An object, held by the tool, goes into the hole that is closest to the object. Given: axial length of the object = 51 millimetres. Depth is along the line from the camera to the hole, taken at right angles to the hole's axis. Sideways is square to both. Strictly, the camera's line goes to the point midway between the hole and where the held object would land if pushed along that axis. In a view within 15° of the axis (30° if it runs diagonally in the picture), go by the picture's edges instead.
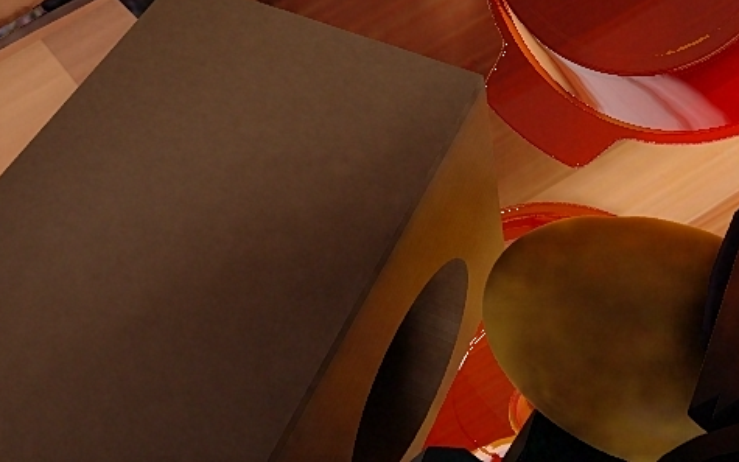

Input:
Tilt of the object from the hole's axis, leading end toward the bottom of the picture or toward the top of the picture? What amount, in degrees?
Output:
down, 1 degree
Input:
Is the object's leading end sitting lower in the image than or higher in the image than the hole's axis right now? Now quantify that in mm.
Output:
higher, 16.0 mm
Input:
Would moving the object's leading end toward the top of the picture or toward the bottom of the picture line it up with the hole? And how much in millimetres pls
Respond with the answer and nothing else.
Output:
down, 16.0 mm
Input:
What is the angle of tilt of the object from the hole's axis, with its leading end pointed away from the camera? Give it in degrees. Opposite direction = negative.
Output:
3
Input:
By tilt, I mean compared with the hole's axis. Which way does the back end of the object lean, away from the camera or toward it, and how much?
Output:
Toward the camera, 3 degrees.
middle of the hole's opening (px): (415, 374)
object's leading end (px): (490, 279)
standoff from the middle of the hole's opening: 5.4 mm
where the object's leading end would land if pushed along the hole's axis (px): (456, 267)
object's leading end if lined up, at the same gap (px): (449, 387)
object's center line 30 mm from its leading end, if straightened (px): (684, 352)
